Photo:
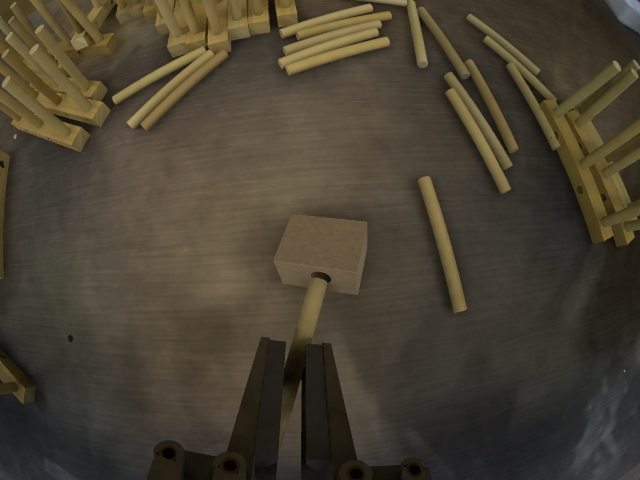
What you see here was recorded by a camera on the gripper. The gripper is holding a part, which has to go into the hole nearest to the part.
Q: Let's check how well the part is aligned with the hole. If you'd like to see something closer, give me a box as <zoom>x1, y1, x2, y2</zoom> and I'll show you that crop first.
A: <zoom>260, 250, 360, 350</zoom>
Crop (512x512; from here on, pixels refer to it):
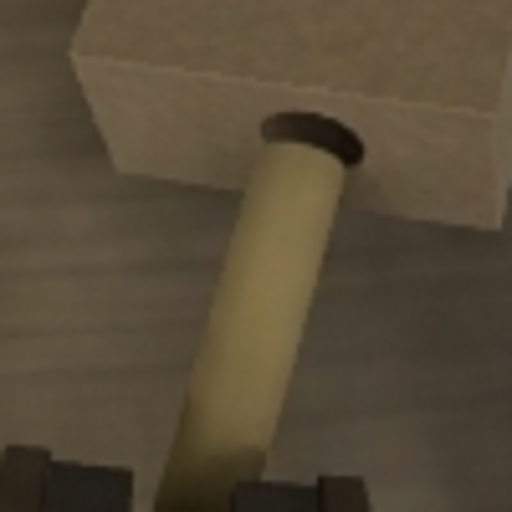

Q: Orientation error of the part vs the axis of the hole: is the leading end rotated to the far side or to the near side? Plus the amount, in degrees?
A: Near side, 8°

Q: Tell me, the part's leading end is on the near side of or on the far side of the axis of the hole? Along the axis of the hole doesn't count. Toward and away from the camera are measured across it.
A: Far side

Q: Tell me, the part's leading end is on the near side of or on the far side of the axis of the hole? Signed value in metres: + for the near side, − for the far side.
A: -0.003
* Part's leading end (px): [303, 157]
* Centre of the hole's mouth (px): [312, 141]
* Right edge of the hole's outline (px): [365, 156]
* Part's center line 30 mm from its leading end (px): [225, 431]
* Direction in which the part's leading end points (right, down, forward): [0.25, -0.84, 0.47]
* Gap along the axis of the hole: 0.001 m
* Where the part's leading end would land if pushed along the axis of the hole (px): [305, 151]
